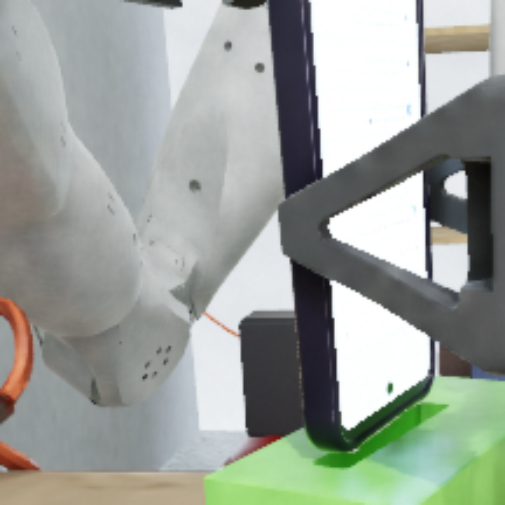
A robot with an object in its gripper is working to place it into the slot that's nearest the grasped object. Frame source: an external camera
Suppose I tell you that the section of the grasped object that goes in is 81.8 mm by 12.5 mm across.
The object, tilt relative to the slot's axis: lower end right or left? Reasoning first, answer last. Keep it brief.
Lower end at (378, 423)
50 mm back along its center line: (369, 276)
If it were straight, that would be at (375, 275)
The difference has a component of 5.3 px left
At about 3.09 px/mm, that's 5.3 / 3.09 = 1.7 mm
Its top leans asin(1.7 / 50) = 2° that way, so its lower end points right
=> Right
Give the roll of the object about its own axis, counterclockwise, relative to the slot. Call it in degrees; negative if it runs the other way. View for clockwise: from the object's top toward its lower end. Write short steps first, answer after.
Across its lower end, its midline runs from (363, 422) to (394, 425)
Matched to the slot, that would run from (363, 422) to (393, 425)
So it's rolled about 1° counterclockwise
=> +1
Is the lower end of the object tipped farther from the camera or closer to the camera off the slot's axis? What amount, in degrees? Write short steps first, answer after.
If it were straight, the object would be seen about 74° from end-on
It's seen about 72° from end-on
Its top leans 74 - 72 = 2° closer to the camera, so its lower end points farther from the camera
=> Farther, 2°
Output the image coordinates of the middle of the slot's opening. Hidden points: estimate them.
(387, 431)
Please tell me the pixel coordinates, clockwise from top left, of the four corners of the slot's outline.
(308, 464), (419, 401), (451, 404), (346, 469)
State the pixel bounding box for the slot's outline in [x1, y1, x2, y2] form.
[308, 401, 451, 469]
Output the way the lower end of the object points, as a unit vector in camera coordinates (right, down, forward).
[0.07, 0.93, 0.36]
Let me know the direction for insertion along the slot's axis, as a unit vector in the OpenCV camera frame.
[0.03, 0.95, 0.31]
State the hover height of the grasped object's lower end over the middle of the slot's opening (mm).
2.6 mm
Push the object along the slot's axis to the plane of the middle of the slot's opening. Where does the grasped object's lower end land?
(378, 430)
